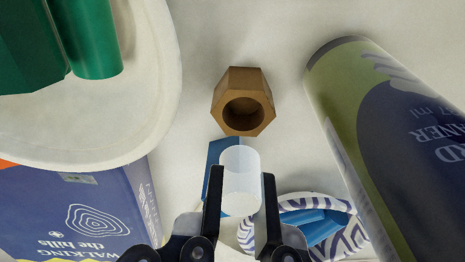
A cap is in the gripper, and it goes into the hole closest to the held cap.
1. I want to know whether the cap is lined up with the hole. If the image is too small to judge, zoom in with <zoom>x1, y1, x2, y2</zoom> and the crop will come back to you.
<zoom>160, 40, 340, 220</zoom>
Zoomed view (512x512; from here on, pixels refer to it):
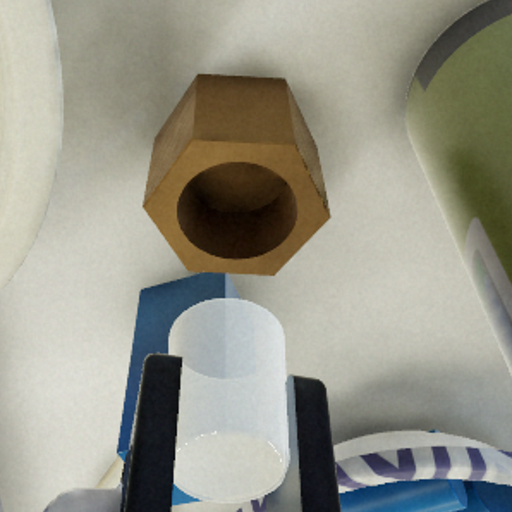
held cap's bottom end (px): (226, 341)
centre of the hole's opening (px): (236, 213)
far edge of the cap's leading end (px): (227, 380)
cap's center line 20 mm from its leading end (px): (227, 417)
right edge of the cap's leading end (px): (284, 341)
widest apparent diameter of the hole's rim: 121 px
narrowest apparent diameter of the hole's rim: 97 px
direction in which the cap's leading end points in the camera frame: [0.02, -0.60, 0.80]
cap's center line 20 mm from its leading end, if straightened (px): (226, 421)
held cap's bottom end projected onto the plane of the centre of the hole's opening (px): (227, 260)
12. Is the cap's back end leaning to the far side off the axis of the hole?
no
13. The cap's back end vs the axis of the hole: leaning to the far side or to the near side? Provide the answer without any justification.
near side
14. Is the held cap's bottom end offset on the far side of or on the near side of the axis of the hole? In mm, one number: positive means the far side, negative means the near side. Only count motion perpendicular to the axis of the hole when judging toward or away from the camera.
14.2
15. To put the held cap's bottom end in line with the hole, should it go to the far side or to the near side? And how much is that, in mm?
14.2 mm to the near side
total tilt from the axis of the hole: 3.7 degrees
